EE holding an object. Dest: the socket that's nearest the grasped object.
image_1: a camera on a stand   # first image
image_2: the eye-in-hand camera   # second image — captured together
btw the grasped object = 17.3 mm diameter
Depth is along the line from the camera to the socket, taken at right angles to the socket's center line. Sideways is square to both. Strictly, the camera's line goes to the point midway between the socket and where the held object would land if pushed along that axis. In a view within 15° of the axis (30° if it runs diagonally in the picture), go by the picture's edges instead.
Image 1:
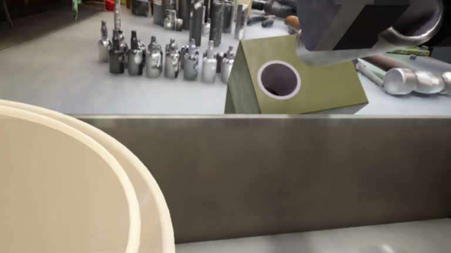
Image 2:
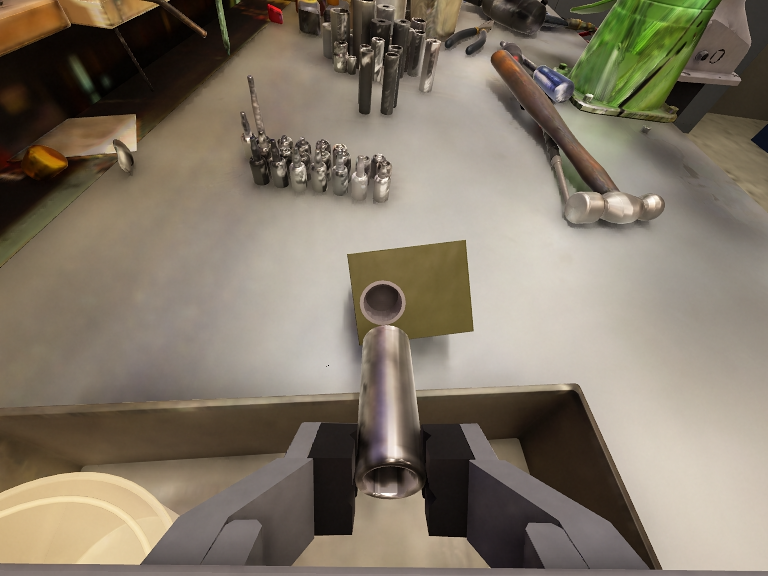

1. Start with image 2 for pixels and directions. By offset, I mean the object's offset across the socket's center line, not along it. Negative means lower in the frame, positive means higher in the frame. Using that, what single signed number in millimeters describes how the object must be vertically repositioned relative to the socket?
+8 mm

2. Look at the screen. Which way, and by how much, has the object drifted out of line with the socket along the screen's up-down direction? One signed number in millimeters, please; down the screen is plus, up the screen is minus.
+8 mm

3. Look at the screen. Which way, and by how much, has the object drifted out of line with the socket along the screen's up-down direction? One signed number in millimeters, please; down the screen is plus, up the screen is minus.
+8 mm

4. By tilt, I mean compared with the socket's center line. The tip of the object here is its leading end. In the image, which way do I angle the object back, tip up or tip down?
Tip down

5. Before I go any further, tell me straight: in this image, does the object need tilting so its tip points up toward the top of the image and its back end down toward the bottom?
No

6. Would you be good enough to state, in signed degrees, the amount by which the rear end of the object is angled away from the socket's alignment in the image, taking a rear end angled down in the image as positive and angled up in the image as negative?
+25°
